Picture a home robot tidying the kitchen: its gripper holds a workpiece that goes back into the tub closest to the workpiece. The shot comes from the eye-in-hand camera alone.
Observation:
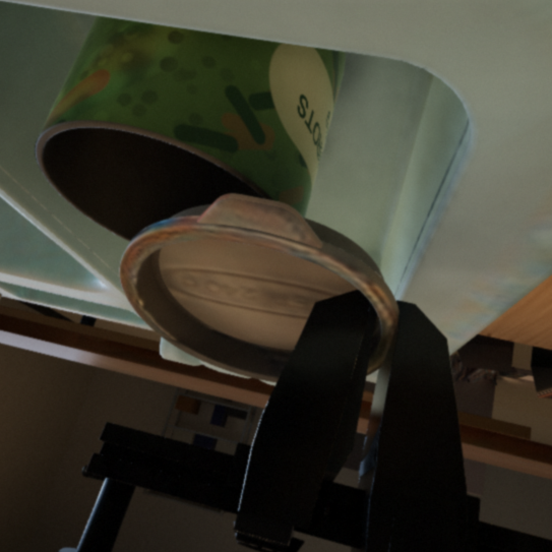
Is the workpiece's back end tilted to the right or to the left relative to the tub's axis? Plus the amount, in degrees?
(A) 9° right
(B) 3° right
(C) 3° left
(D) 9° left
C
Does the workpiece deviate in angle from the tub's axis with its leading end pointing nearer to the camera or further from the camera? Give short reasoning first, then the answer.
If it were straight, the workpiece would be seen about 71° from end-on
It's seen about 55° from end-on
Its back end leans 71 - 55 = 16° nearer to the camera, so its leading end points further from the camera
Answer: further
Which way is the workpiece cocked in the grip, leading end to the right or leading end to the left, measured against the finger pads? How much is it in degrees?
left, 2°
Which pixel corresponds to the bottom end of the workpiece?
(267, 288)
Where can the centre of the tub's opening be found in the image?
(173, 215)
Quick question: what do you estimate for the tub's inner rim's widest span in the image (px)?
264 px
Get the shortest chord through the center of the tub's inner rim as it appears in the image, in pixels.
105 px
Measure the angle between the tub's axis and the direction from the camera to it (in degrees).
66°
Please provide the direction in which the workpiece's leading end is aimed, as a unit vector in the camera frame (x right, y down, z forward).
[0.21, -0.83, 0.52]
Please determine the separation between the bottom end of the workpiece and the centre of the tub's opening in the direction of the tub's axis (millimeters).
11.4 mm
